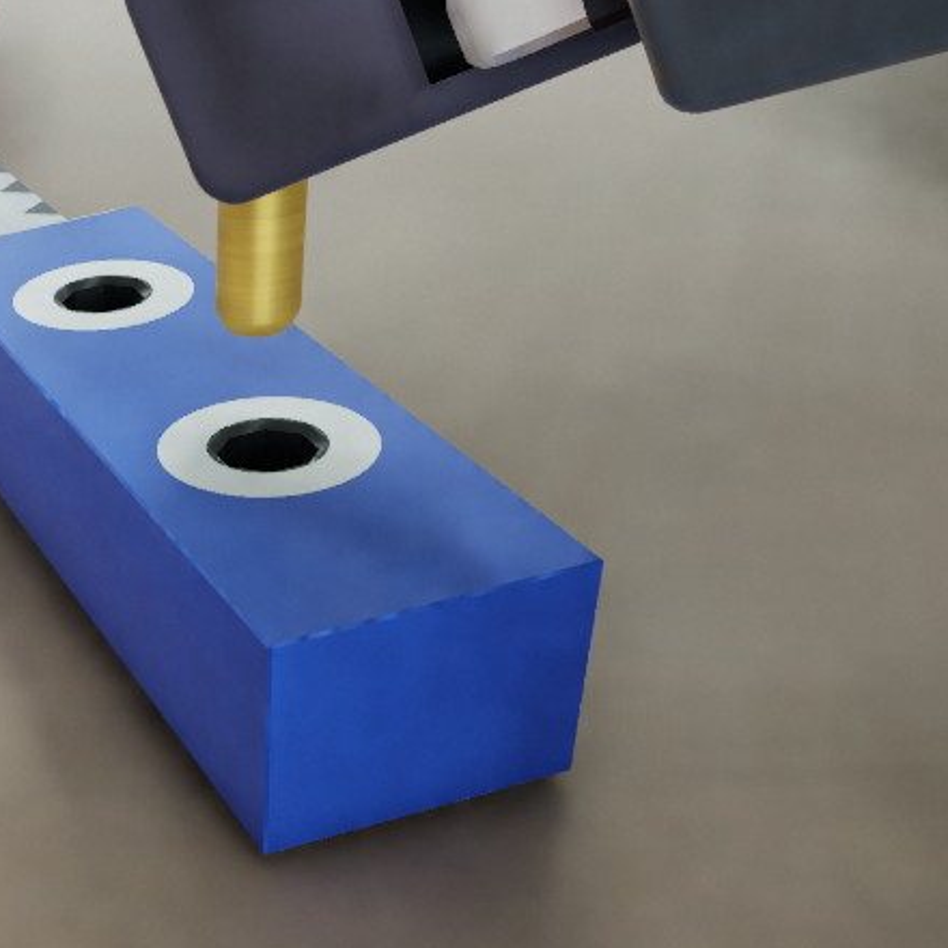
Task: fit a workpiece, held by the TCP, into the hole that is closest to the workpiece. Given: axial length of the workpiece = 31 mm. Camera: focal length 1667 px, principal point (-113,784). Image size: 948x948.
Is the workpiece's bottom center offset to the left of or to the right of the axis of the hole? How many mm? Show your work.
Bottom at (257,326), hole at (266,444)
Gap along the axis ≈ 9.4 mm
Pushed straight in, it lands at (255,416)
Its miss has a component of 11.7 px to the left
Scale that way ≈ 10.49 px/mm
Offset = 11.7 / 10.49 = 1.1 mm
So: left, 1.1 mm

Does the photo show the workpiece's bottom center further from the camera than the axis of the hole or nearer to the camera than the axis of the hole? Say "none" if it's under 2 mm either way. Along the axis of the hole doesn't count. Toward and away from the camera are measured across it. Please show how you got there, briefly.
Bottom at (257,326), hole at (266,444)
Gap along the axis ≈ 9.4 mm
Pushed straight in, it lands at (255,416)
Its miss has a component of 28.6 px further from the camera
Scale that way ≈ 4.62 px/mm
Offset = 28.6 / 4.62 = 6.2 mm
So: further

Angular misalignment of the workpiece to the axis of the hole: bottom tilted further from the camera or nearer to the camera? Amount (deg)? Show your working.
If it were straight, the workpiece would be seen about 67° from end-on
It's seen about 67° from end-on
Its rear end leans 67 - 67 = 0°
So: 0 degrees

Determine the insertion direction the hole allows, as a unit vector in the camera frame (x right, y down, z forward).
[0.12, 0.79, 0.60]

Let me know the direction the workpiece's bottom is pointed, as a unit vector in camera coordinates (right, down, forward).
[0.10, 0.79, 0.61]

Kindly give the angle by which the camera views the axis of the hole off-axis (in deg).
63 degrees

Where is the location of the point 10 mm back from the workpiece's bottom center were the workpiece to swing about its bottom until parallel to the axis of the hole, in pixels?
(258,222)

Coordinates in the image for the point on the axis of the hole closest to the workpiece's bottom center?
(268,352)
